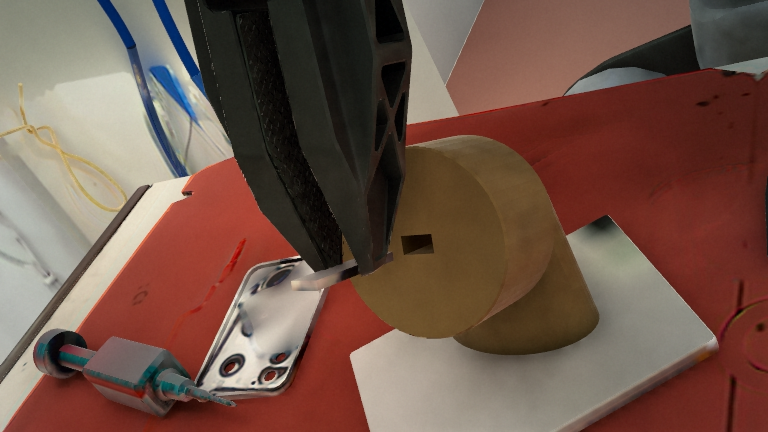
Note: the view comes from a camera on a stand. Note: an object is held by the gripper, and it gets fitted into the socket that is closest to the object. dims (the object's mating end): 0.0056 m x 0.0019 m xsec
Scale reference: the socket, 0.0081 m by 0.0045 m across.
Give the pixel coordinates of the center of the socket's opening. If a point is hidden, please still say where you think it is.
[417, 244]
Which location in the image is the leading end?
[385, 255]
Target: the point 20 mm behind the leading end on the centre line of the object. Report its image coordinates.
[334, 273]
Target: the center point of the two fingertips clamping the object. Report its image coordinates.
[346, 275]
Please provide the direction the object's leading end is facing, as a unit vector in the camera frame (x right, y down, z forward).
[0.49, -0.14, 0.86]
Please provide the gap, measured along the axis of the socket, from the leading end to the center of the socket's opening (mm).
14
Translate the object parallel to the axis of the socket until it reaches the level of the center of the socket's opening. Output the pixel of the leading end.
[417, 242]
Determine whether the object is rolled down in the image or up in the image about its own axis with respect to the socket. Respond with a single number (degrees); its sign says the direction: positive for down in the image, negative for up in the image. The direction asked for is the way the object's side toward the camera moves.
1.3
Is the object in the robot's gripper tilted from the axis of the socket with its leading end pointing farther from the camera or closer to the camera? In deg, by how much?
4.5° farther
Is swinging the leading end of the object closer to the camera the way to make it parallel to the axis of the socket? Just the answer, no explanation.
Yes
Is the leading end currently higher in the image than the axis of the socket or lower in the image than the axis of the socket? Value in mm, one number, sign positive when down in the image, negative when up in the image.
0
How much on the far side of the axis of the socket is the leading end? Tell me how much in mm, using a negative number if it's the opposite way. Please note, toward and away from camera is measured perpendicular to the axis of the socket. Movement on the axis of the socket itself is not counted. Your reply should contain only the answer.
0
